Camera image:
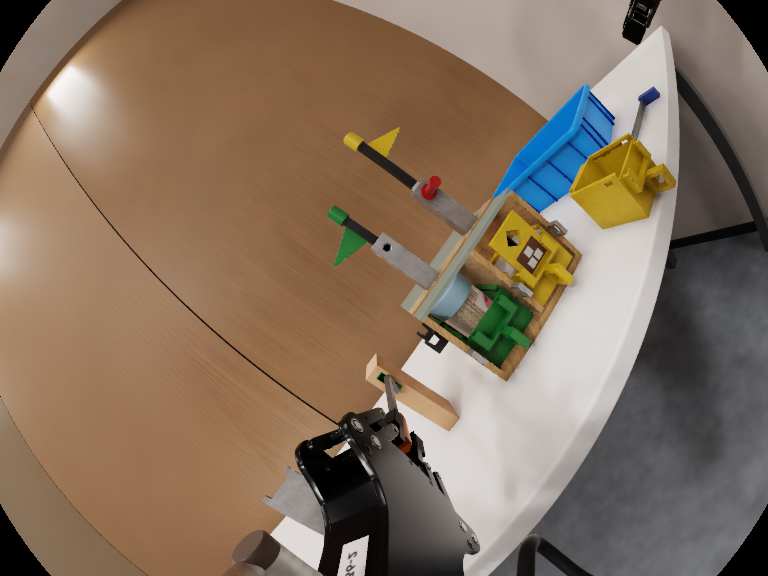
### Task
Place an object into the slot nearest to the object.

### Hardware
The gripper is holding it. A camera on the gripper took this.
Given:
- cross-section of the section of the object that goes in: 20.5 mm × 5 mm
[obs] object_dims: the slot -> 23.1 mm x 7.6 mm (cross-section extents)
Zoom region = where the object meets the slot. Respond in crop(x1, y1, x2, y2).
crop(340, 340, 440, 440)
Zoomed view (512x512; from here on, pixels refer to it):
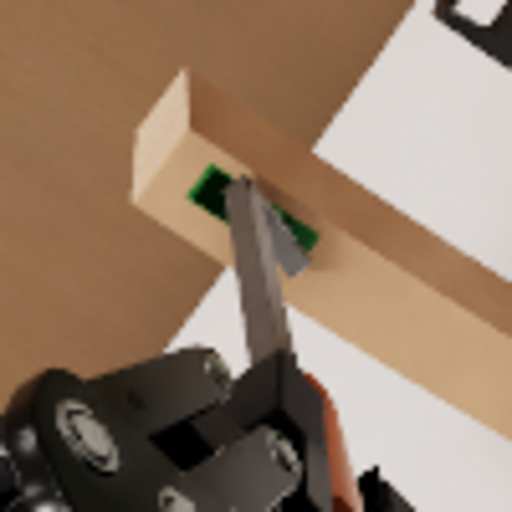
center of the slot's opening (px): (253, 217)
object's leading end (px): (266, 222)
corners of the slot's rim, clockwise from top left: (215, 167), (315, 233), (291, 265), (191, 199)
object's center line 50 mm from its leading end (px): (287, 316)
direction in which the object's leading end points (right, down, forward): [-0.04, 0.01, 1.00]

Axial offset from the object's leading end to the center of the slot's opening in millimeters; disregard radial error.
Can't tell exactly at this size: probably 0 to 28 mm. A closer look would settle it.
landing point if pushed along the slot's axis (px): (265, 218)
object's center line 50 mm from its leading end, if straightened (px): (286, 322)

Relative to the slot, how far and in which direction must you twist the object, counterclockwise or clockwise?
Twist it 18° counterclockwise.

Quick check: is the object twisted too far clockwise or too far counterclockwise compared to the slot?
clockwise

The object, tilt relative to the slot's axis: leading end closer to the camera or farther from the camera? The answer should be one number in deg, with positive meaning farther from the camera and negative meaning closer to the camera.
1

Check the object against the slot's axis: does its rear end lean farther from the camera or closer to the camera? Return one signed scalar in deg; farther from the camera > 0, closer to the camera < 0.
-1

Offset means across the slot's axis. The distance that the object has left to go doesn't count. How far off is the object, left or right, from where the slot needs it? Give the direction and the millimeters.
2.2 mm right
